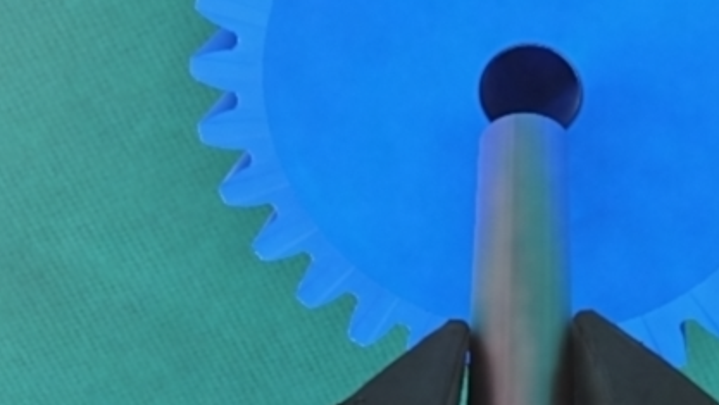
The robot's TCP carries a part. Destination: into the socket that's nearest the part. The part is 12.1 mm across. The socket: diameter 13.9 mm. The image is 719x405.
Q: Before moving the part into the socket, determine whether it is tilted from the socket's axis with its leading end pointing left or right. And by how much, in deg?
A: 9.5° left
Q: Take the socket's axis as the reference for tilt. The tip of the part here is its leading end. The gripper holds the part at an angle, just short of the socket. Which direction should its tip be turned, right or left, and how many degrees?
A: Right, 9.5 degrees
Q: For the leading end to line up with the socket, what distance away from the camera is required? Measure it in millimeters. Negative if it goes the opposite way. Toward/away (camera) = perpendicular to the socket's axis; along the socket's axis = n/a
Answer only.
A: -2.1
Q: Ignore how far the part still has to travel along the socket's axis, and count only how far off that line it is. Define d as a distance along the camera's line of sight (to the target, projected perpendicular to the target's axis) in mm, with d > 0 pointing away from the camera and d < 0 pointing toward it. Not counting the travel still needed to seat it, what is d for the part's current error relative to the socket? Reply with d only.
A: 2.1
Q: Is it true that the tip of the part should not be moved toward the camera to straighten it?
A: Yes
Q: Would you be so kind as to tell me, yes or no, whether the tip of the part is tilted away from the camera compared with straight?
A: No
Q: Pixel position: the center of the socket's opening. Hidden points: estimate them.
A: (530, 93)
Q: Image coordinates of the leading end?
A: (524, 142)
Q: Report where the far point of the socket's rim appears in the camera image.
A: (519, 137)
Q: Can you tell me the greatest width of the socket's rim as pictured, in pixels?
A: 98
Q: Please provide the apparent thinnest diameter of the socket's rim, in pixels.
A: 92
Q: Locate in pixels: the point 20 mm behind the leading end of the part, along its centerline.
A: (522, 262)
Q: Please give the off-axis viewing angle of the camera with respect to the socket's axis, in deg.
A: 20.9
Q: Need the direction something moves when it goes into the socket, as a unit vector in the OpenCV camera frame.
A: [0.04, -0.28, 0.96]
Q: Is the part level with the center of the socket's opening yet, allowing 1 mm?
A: No
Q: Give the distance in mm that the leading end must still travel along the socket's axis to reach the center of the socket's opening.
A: 12.9 mm
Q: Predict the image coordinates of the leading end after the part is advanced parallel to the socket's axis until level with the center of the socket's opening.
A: (533, 108)
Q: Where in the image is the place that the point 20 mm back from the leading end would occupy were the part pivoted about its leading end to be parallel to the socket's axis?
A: (509, 206)
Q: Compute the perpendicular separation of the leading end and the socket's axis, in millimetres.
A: 2.3
